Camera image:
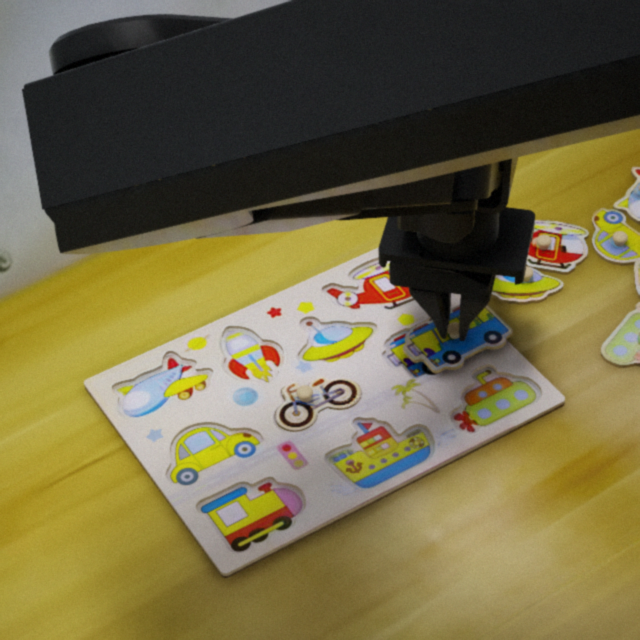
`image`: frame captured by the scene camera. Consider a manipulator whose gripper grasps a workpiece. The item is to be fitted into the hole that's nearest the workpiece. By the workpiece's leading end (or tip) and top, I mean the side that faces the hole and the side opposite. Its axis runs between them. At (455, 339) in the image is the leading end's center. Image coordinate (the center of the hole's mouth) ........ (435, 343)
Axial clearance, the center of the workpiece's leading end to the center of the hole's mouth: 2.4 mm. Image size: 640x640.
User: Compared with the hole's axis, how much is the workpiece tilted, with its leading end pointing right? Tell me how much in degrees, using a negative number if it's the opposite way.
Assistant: 0
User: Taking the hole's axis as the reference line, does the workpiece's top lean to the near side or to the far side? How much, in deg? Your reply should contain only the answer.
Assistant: 0 degrees
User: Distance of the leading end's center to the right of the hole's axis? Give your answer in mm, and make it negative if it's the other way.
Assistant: 14.9
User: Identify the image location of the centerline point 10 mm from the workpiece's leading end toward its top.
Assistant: (455, 330)
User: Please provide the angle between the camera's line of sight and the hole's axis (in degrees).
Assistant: 43 degrees
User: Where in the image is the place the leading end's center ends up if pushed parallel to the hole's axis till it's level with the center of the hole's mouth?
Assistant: (455, 341)
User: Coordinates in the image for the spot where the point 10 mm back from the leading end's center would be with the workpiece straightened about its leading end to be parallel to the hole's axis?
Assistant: (455, 330)
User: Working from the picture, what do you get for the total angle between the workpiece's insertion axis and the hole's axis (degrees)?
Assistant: 0 degrees
